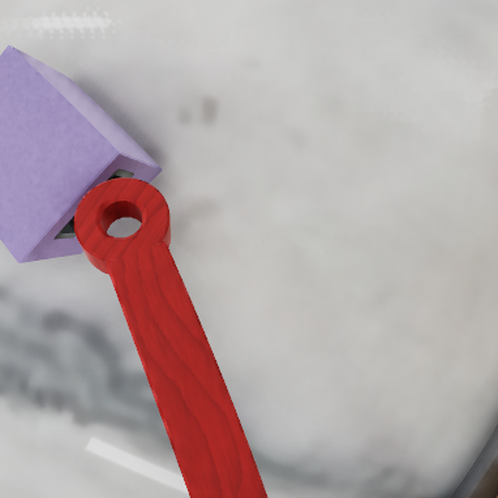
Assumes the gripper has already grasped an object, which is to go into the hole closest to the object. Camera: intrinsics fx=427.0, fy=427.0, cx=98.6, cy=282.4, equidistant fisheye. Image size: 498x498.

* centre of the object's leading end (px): x=108, y=190
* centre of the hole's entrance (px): x=94, y=205
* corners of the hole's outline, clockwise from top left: x=113, y=174, x=128, y=178, x=77, y=232, x=59, y=233
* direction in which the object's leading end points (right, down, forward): [-0.31, -0.87, 0.38]
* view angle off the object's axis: 56°
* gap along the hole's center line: 0.0041 m
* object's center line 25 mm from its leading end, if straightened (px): x=175, y=266
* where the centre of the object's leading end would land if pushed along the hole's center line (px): x=98, y=179
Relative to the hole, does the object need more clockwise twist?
No.
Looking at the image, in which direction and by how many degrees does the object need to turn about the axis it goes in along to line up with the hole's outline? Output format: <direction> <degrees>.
counterclockwise 27
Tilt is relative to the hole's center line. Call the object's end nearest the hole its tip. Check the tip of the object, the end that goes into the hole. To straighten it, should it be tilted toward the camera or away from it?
Toward the camera
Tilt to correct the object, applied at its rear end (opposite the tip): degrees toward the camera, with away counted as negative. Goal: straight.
-15°
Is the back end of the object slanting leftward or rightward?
It slants leftward.
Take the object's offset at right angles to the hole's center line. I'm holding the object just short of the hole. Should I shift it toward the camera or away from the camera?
I should shift it away from the camera.
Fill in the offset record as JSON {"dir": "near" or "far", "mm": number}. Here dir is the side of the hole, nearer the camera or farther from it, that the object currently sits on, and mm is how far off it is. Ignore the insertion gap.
{"dir": "near", "mm": 13.1}
